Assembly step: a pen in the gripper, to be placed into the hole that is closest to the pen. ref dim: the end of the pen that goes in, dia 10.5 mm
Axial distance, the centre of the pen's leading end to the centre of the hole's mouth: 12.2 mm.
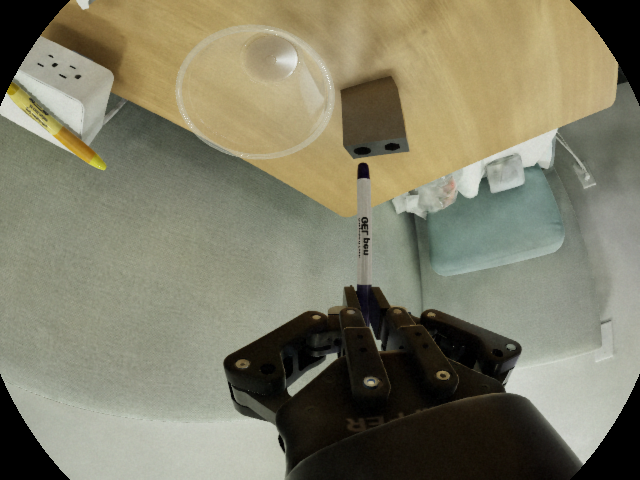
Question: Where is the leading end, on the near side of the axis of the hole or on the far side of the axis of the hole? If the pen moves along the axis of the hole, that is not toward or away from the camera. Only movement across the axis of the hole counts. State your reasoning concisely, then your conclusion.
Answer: Leading end at (362, 163), hole at (362, 151)
Gap along the axis ≈ 12.2 mm
Pushed straight in, it lands at (362, 149)
Its miss has a component of 1.7 px to the near side
Scale that way ≈ 0.56 px/mm
Offset = 1.7 / 0.56 = 3.0 mm
Final answer: Near side
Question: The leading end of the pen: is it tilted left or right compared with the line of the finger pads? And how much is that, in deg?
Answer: 0 deg
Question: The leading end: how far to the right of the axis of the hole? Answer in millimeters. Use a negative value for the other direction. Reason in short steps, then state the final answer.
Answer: Leading end at (362, 163), hole at (362, 151)
Gap along the axis ≈ 12.2 mm
Pushed straight in, it lands at (362, 149)
Its miss has a component of 0.2 px left
Scale that way ≈ 1.26 px/mm
Offset = 0.2 / 1.26 = 0.2 mm
Final answer: -0.2
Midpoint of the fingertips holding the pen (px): (360, 298)
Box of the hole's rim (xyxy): [353, 147, 371, 154]
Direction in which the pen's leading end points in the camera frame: [0.02, -0.99, 0.11]
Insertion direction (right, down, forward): [0.01, -0.99, 0.10]
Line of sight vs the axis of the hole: 63 deg
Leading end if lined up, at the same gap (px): (363, 164)
